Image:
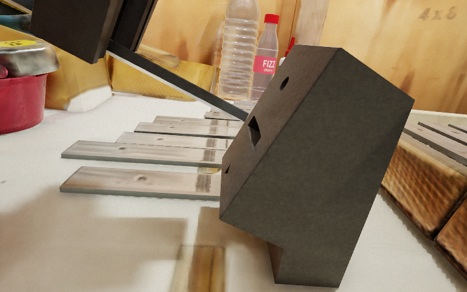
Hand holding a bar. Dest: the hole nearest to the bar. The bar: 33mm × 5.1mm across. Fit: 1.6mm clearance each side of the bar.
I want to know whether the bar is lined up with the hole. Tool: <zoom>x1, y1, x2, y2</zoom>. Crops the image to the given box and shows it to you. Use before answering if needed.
<zoom>90, 10, 310, 230</zoom>
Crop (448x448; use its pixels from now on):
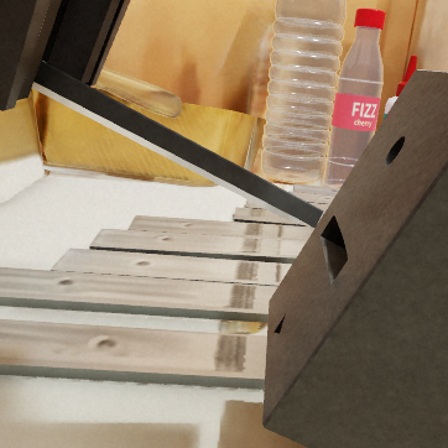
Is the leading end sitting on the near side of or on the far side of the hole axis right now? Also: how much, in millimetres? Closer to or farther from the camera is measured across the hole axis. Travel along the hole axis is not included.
3.8 mm to the far side
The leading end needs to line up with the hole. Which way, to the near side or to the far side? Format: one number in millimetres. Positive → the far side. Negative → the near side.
-3.8
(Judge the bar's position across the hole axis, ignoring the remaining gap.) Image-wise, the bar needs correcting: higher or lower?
Lower
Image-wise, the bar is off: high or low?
High
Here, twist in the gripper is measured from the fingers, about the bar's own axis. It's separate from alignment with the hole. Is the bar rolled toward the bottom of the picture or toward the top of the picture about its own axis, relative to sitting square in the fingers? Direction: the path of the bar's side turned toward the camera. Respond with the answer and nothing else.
Up
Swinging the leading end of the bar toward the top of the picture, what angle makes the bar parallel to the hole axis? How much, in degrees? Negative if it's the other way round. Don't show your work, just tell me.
-2
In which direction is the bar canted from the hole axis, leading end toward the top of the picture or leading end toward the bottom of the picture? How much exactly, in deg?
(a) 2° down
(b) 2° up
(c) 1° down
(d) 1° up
b
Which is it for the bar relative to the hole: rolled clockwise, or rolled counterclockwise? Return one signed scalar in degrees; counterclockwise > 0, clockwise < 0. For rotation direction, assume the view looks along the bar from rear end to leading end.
17
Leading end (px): (305, 216)
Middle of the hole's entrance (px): (333, 245)
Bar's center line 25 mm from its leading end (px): (221, 172)
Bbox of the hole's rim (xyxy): [320, 213, 349, 285]
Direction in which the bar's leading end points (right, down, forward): [0.87, 0.43, 0.23]
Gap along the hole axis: 9.6 mm
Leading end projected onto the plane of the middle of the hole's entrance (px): (335, 233)
